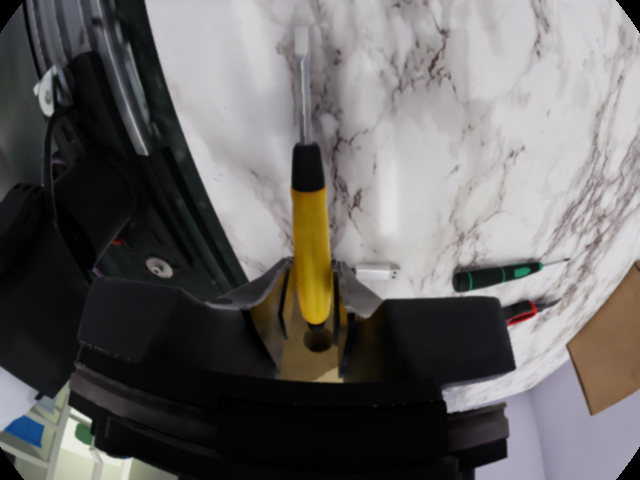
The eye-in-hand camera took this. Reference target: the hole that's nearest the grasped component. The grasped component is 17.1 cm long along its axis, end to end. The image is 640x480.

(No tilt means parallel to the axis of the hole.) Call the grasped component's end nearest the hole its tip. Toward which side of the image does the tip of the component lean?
Left

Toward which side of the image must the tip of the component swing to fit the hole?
Right

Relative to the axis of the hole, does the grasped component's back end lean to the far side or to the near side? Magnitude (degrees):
6° to the far side

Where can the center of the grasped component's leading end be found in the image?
(316, 327)

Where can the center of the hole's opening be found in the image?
(318, 338)

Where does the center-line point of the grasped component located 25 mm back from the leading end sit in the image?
(315, 304)

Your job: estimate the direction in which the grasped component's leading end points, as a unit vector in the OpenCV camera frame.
[0.03, 0.82, 0.57]

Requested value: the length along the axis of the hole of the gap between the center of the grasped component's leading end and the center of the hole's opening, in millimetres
17

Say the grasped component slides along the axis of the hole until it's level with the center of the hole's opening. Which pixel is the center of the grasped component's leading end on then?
(318, 338)

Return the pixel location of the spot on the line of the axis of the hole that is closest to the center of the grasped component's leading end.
(316, 327)
